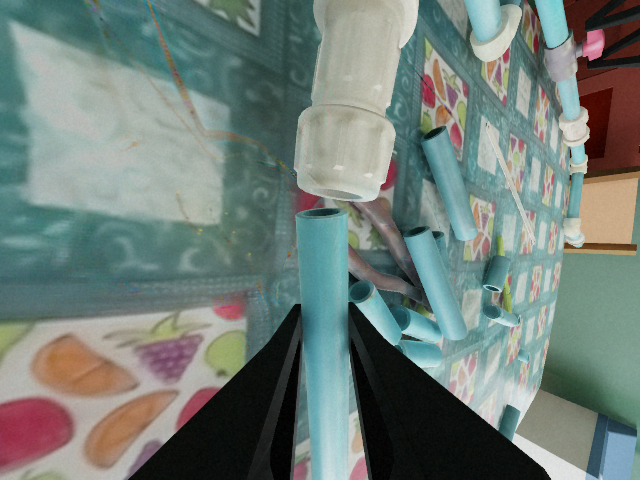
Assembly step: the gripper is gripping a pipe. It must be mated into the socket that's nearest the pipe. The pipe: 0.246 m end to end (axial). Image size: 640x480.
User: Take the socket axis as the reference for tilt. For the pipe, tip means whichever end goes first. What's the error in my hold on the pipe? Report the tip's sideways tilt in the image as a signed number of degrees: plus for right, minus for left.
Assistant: -11°
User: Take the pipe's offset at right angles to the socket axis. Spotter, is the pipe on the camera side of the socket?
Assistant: Yes
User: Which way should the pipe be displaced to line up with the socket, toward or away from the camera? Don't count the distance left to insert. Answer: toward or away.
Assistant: away
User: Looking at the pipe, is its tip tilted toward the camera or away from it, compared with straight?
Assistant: toward
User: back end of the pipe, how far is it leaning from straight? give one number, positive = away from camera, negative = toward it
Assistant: +13°
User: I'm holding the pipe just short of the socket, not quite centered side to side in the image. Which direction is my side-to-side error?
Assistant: Leftward.
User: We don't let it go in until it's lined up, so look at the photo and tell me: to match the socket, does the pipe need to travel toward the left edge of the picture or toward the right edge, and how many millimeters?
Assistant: Toward the right edge, 5.0 mm
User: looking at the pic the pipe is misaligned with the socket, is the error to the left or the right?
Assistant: to the left
